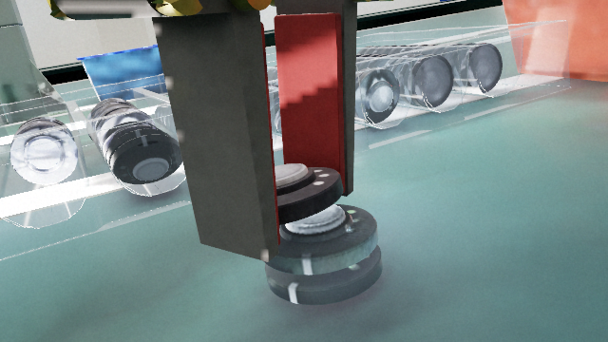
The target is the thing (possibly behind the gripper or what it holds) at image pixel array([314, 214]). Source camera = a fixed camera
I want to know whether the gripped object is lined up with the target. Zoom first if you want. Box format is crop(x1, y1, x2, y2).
crop(190, 120, 360, 290)
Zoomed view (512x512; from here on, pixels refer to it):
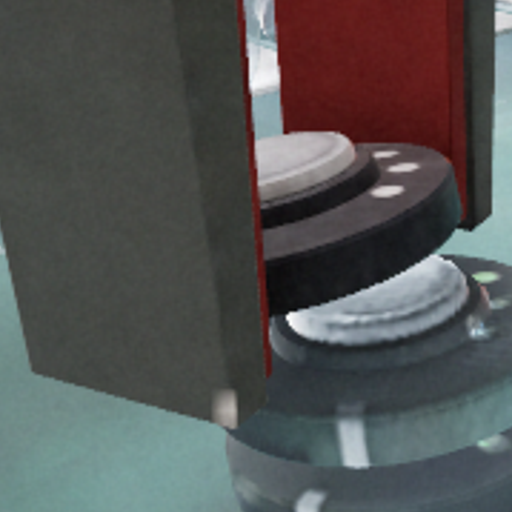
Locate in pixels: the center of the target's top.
[374, 284]
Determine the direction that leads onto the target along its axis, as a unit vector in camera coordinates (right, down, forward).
[0.15, 0.94, 0.31]
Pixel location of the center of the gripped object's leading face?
[285, 250]
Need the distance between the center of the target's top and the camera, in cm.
14.0 cm
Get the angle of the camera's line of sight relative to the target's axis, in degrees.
66
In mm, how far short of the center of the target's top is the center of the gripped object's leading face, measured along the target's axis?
4.2 mm
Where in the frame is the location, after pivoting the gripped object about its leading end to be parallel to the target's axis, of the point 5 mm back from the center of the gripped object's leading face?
[276, 204]
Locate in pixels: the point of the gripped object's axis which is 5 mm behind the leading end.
[273, 203]
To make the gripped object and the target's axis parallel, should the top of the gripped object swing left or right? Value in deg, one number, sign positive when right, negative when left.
4
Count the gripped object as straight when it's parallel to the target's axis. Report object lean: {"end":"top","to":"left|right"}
{"end":"top","to":"left"}
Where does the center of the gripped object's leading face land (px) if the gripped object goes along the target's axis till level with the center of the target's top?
[291, 288]
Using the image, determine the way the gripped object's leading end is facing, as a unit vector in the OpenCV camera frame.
[0.22, 0.94, 0.25]
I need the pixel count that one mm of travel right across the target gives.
10.1
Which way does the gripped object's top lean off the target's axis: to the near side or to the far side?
Far side
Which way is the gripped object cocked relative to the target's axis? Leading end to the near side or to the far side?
Near side
